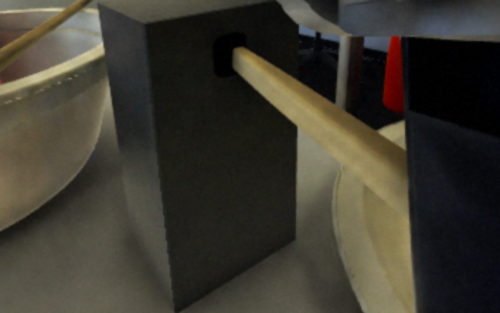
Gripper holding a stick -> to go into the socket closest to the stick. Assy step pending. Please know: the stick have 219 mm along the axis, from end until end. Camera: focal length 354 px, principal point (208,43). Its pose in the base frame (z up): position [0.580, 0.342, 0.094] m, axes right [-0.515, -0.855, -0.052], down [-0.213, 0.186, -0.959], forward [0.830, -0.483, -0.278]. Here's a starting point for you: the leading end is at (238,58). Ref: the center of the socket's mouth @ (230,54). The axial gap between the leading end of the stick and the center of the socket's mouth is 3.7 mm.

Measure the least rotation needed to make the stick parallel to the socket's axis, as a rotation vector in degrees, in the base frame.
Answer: [0, -1, 14]
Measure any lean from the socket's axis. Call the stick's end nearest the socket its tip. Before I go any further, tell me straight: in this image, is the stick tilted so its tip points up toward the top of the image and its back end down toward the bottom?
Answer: Yes
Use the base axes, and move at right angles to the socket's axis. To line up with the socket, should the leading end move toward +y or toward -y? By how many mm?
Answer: -y, 0.4 mm
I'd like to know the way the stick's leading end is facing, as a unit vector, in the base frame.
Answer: [0.97, -0.24, -0.01]
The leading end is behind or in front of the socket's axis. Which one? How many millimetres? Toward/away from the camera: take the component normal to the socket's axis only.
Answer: In front, 0.4 mm
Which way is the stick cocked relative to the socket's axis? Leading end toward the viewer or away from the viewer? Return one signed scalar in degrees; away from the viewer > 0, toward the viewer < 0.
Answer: 12
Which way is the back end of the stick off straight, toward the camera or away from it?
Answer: Toward the camera, by 12°.
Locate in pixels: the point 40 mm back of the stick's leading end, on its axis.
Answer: (359,149)
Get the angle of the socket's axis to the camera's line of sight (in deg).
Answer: 38 degrees
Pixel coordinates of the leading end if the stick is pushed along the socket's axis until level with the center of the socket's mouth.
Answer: (229,54)
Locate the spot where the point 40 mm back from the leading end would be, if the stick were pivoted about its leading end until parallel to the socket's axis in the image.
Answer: (414,131)
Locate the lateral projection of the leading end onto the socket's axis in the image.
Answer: (240,58)
